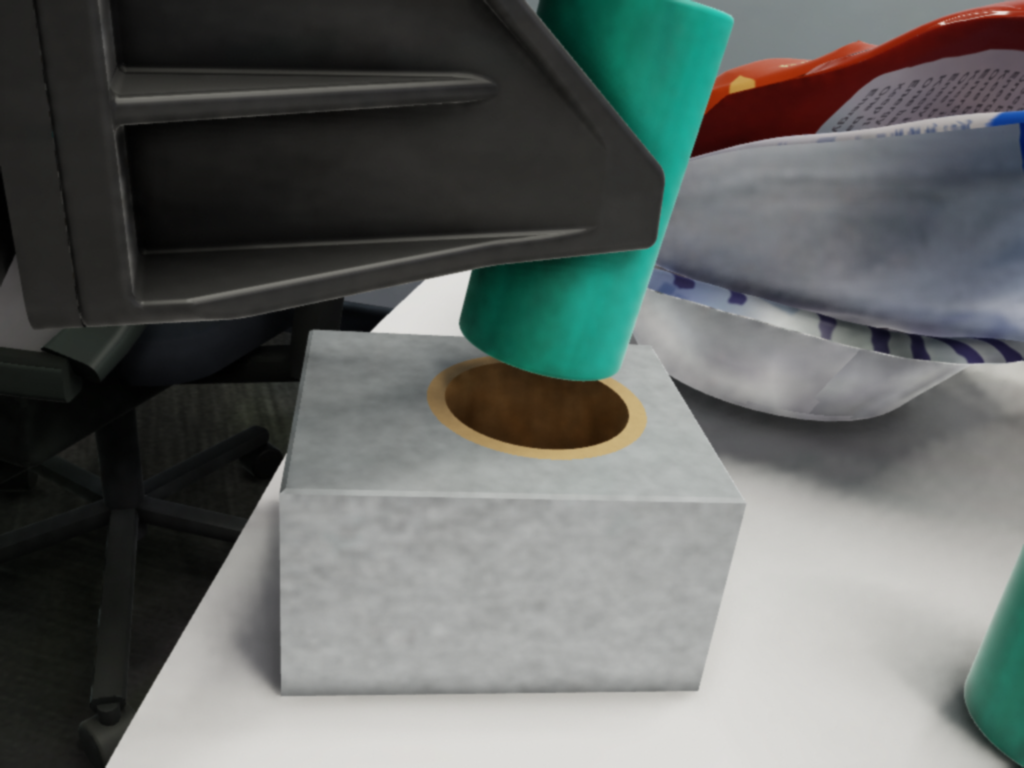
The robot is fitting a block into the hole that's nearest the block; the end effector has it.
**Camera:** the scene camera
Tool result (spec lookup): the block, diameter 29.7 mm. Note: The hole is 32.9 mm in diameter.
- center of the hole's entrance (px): (537, 402)
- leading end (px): (539, 346)
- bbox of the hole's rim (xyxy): [444, 362, 628, 449]
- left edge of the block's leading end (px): (458, 324)
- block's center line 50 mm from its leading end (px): (622, 56)
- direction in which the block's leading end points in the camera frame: [-0.25, 0.89, 0.37]
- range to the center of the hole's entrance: 16.5 cm
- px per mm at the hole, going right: 5.6
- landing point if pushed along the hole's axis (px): (533, 392)

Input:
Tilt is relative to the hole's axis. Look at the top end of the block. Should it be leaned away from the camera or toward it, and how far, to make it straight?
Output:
Toward the camera, 5 degrees

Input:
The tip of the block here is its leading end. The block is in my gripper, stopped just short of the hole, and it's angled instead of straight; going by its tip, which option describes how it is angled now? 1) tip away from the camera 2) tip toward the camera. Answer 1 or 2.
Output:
2

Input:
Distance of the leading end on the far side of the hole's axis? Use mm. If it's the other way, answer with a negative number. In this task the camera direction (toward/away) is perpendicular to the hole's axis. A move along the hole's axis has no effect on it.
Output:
3.5

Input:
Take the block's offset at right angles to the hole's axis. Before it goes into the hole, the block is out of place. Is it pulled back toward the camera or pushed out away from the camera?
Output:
Pushed out
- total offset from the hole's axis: 3.6 mm
